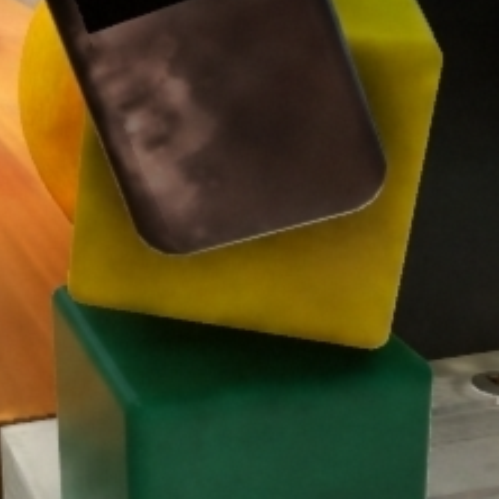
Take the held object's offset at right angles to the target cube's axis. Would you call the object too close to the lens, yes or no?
No
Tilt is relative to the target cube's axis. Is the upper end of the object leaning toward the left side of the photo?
No
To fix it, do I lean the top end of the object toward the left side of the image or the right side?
Left side
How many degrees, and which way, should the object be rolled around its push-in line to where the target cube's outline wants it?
24.2° counterclockwise.
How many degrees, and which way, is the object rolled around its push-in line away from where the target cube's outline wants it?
24.2° clockwise.
